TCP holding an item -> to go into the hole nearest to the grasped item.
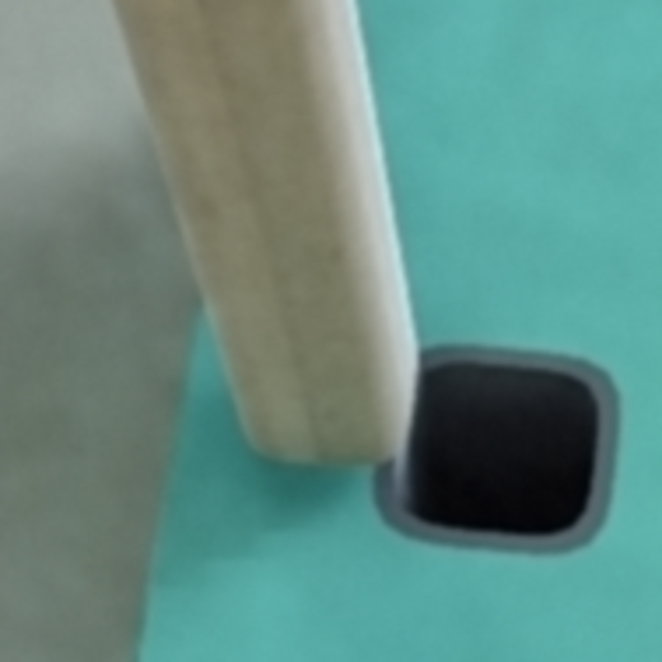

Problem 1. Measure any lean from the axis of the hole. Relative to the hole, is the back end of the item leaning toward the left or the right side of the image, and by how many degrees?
Toward the left side, 2.9 degrees
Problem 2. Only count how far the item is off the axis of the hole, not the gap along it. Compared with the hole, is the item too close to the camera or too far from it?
Too far
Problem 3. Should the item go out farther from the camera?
No
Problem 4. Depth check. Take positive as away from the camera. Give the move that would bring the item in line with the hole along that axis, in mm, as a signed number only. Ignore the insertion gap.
-2
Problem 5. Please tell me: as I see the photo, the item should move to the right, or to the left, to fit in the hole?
To the right
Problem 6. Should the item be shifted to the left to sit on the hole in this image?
No
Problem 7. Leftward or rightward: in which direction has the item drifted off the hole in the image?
Leftward
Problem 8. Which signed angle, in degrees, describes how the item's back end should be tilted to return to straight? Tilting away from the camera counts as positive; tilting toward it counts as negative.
+9.3°
